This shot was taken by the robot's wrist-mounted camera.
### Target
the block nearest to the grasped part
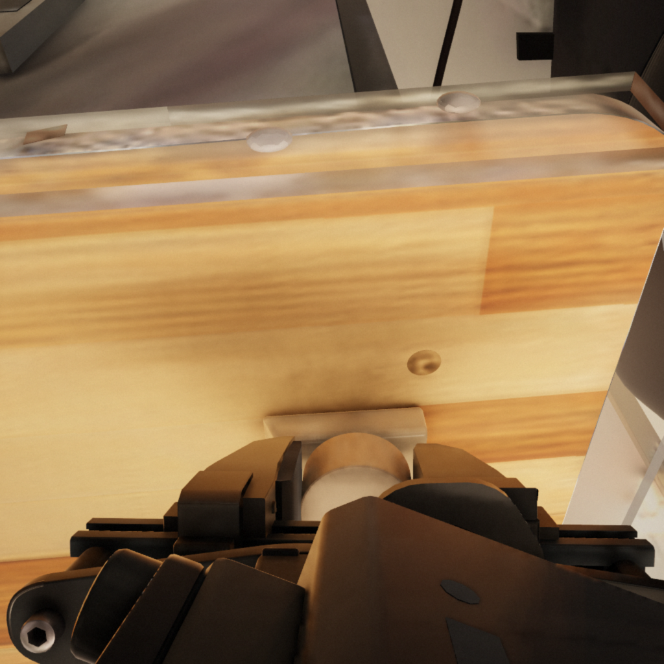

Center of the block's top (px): (352, 463)
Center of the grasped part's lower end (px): (356, 477)
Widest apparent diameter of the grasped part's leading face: 107 px
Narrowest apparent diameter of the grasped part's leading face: 89 px
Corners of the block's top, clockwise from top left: (275, 443), (429, 433), (423, 481), (281, 491)
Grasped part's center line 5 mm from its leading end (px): (356, 489)
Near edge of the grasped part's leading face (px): (352, 431)
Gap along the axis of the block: 10.2 mm
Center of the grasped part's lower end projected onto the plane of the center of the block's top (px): (352, 446)
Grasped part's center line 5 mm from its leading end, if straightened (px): (358, 494)
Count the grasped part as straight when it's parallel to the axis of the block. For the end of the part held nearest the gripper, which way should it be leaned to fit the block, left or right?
right
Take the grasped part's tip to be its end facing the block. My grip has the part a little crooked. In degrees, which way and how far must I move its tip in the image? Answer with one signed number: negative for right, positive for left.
3°
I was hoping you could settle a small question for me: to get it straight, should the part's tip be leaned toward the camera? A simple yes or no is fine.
Yes
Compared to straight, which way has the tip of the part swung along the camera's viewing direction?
Away from the camera
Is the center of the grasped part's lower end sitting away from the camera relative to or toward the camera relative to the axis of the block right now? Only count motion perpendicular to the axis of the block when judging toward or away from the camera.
Toward
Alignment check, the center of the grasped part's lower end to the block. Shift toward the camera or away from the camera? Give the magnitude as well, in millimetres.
7.3 mm away
